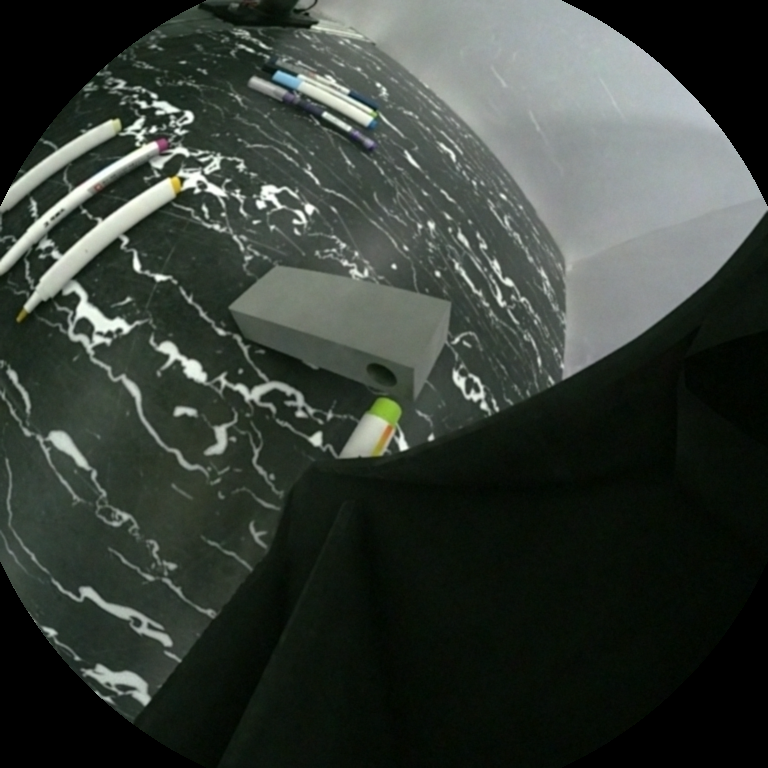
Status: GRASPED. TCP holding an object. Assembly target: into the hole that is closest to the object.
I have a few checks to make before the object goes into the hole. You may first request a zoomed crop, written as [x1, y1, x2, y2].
[320, 300, 480, 460]
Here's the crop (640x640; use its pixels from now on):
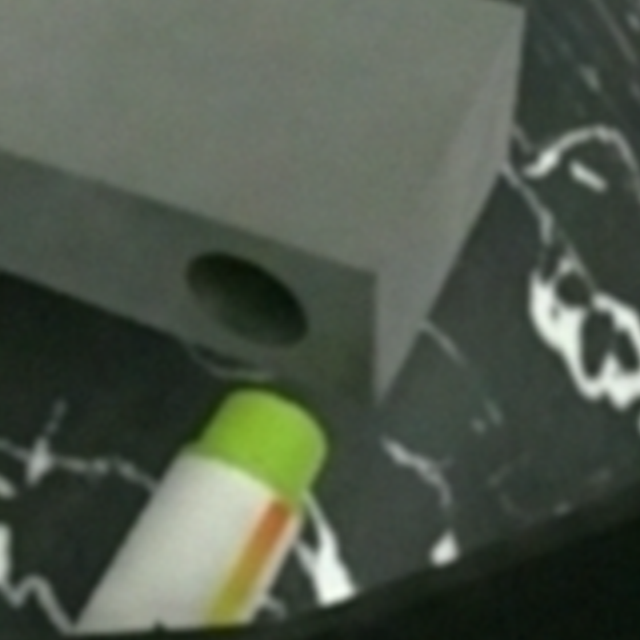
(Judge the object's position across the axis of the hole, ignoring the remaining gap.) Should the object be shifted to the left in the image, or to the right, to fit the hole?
It should be shifted to the left.
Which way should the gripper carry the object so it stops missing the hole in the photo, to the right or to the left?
It should carry it to the left.
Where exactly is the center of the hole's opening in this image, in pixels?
[245, 301]
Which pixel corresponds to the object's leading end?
[277, 424]
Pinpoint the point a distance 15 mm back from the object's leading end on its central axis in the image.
[188, 580]
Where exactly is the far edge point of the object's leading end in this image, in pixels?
[263, 444]
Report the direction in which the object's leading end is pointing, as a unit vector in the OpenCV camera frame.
[0.45, -0.74, 0.50]
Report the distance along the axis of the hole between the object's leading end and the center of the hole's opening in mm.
9.5 mm
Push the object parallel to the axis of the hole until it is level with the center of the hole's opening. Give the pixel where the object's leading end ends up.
[327, 336]
